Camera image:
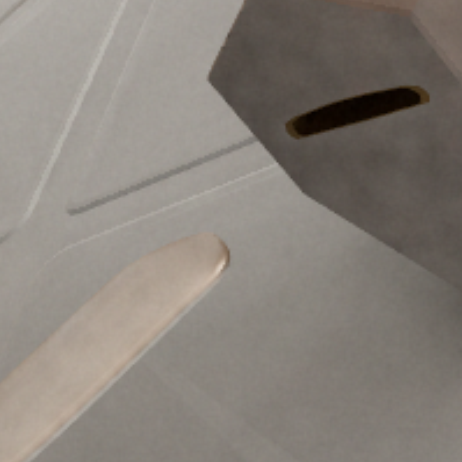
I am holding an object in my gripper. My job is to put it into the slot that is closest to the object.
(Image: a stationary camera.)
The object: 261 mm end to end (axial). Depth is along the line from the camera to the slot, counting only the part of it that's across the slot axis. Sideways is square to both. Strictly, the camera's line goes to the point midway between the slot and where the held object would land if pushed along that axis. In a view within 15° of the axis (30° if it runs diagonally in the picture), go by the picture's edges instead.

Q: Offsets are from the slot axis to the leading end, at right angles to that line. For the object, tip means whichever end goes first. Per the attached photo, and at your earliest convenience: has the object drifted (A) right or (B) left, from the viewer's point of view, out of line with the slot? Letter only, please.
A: B
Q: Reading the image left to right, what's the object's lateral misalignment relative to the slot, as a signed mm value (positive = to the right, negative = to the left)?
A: -4.8 mm
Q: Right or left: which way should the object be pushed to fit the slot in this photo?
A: It should be pushed to the right.
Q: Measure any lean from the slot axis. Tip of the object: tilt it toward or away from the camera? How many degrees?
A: Away, 8°
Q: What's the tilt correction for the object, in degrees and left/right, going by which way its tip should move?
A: 14° left
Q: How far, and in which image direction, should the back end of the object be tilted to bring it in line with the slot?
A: 14° to the right
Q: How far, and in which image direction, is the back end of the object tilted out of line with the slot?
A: 14° to the left
